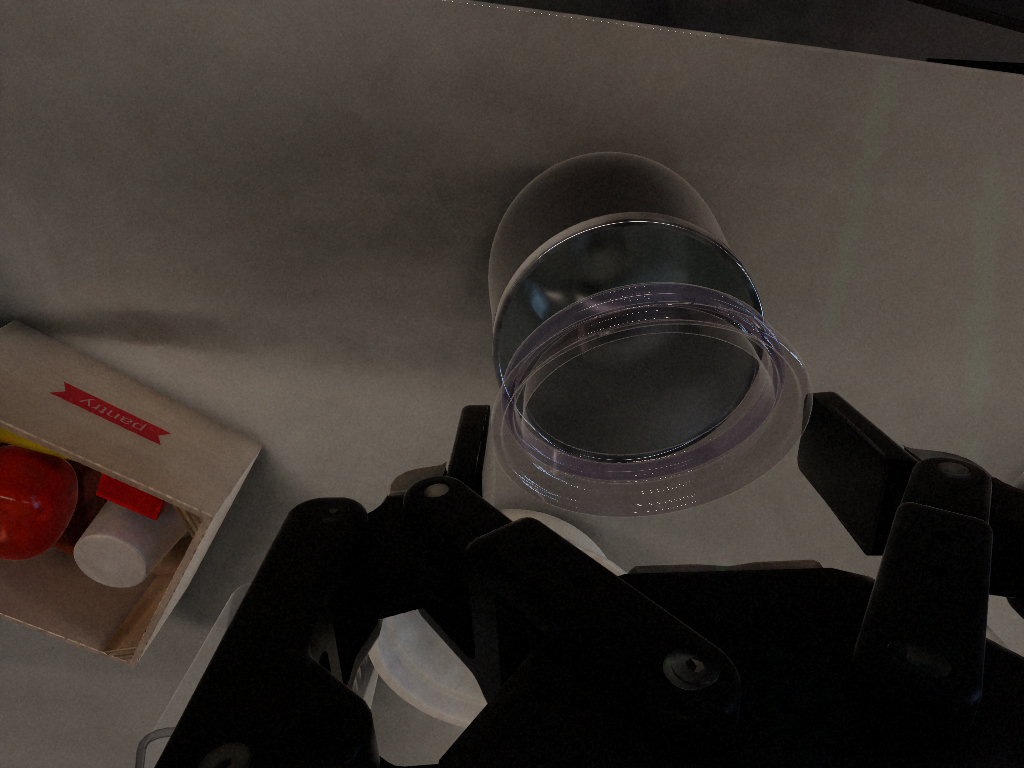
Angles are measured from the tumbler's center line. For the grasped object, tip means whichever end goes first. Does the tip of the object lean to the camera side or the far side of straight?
It leans to the camera side, by 18°.
